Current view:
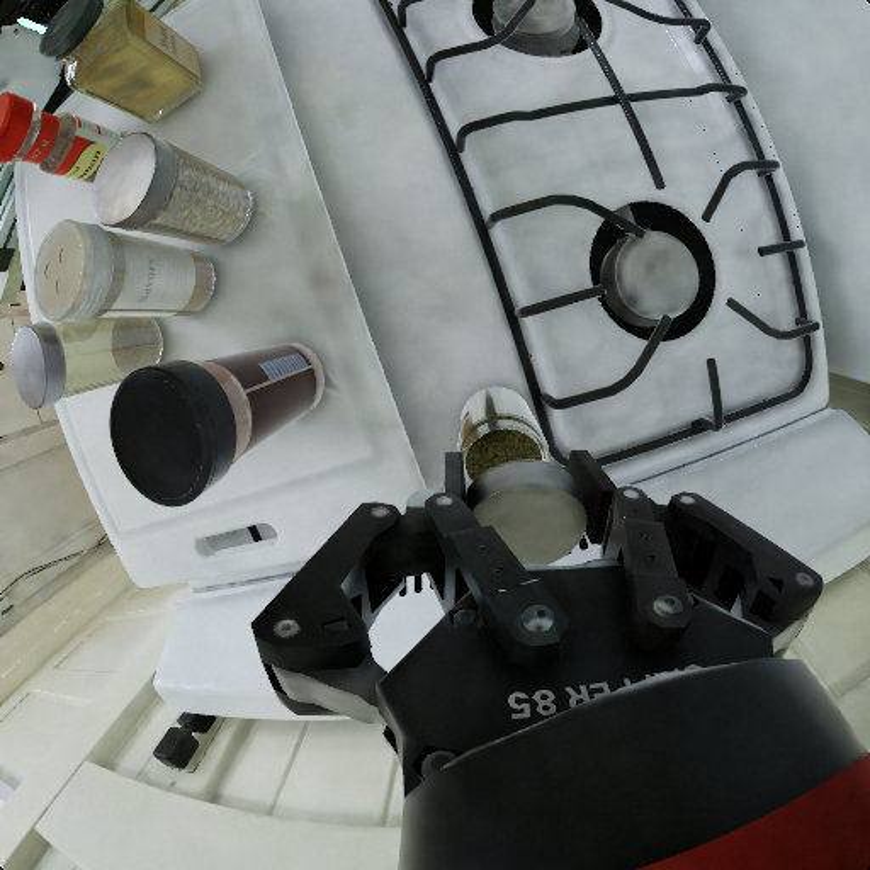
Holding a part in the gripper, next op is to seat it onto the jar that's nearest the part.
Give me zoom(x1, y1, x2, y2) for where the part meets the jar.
zoom(390, 390, 600, 600)
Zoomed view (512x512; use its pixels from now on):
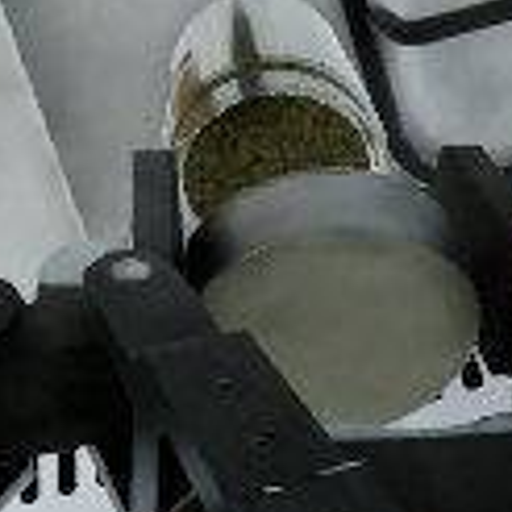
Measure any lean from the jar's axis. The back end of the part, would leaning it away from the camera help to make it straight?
No
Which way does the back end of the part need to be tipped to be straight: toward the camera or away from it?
The back end needs to be tipped toward the camera.
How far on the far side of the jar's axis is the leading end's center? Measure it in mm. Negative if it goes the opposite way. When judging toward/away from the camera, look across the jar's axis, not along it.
3.9
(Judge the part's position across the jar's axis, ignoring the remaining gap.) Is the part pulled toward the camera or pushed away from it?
pushed
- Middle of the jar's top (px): (279, 190)
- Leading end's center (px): (319, 284)
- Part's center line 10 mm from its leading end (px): (327, 330)
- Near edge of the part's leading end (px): (299, 168)
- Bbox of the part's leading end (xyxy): [171, 165, 462, 382]
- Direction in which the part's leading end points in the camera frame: [0.03, -0.55, 0.84]
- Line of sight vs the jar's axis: 21°
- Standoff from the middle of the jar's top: 32.7 mm
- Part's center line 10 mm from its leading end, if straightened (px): (325, 314)
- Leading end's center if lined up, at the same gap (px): (290, 266)
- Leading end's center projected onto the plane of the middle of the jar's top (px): (303, 206)
